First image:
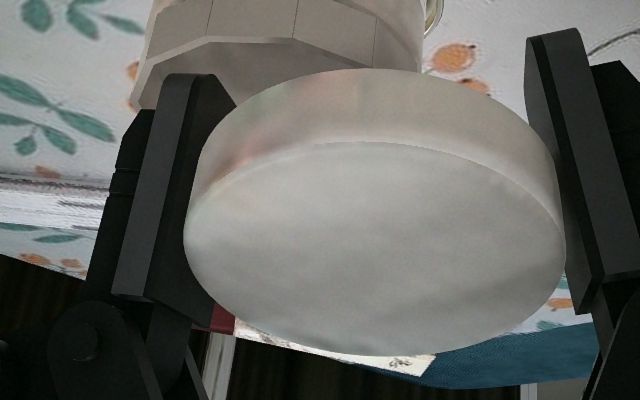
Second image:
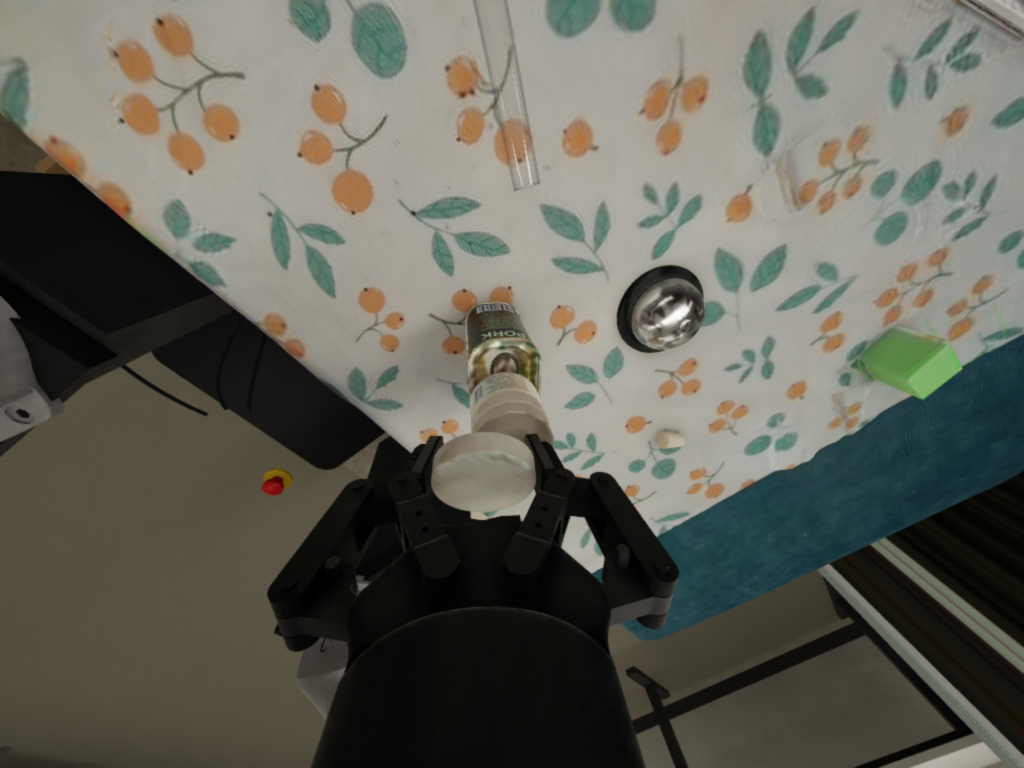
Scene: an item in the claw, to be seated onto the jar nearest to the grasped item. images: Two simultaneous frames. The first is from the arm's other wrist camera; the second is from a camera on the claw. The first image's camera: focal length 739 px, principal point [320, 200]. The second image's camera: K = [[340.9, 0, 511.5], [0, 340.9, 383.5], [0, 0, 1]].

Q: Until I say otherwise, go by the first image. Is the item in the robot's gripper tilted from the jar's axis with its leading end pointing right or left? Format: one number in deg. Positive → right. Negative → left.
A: 0
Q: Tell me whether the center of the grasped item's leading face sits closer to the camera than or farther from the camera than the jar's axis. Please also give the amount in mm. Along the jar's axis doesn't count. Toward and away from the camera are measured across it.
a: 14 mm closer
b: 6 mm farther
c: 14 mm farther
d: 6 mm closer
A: d
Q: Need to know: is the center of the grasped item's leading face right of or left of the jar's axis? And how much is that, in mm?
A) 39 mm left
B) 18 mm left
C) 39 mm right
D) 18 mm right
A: D
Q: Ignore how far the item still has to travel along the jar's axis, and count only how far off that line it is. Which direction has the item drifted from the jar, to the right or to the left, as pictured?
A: It has drifted to the right.
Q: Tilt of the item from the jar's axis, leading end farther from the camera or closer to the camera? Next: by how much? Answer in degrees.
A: farther, 13°
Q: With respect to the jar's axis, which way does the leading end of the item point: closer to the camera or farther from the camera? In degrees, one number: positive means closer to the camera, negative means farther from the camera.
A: -13
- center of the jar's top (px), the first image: [273, 126]
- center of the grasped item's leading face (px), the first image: [373, 202]
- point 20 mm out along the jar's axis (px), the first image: [256, 233]
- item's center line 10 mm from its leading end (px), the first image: [370, 255]
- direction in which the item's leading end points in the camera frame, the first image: [0.09, -0.78, 0.62]
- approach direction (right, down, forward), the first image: [0.11, -0.89, 0.43]
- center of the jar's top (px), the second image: [513, 444]
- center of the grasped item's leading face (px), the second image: [484, 465]
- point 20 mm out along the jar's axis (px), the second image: [519, 468]
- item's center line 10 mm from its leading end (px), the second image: [484, 480]
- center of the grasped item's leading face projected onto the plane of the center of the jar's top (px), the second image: [482, 447]
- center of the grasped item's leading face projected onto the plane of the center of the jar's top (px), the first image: [380, 121]
